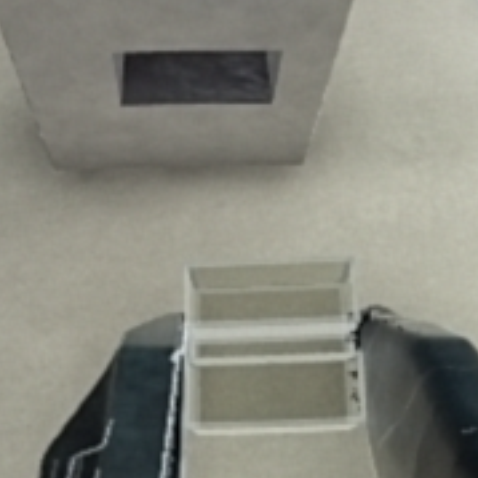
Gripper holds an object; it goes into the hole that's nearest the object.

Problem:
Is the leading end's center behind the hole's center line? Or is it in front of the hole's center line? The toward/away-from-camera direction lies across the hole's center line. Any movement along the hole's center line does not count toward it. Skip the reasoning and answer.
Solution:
behind

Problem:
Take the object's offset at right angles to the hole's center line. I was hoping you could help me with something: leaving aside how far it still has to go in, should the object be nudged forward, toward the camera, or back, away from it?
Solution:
forward

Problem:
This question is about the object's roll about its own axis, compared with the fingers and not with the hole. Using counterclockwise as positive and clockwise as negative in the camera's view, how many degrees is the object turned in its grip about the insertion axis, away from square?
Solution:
+7°

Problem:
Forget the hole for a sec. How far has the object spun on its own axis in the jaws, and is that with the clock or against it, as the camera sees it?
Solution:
7 degrees against the clock

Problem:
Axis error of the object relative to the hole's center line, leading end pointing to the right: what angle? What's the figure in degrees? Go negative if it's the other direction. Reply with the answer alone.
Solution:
+1

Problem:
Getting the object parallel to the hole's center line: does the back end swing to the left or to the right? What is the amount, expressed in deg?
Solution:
right, 1 degree

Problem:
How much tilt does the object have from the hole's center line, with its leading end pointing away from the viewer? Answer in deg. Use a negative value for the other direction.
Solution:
-1

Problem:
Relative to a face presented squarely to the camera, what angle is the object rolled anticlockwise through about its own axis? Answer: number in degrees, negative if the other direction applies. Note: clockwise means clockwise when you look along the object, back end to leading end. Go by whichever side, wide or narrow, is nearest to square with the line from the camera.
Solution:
-1

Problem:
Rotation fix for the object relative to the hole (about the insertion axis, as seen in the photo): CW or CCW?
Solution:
CW
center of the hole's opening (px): [197, 78]
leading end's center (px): [269, 273]
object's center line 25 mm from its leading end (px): [274, 413]
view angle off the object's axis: 71 degrees
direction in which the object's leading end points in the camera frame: [0.00, -0.95, 0.32]
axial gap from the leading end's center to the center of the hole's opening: 35 mm
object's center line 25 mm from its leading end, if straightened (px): [277, 413]
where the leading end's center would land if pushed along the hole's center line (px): [255, 111]
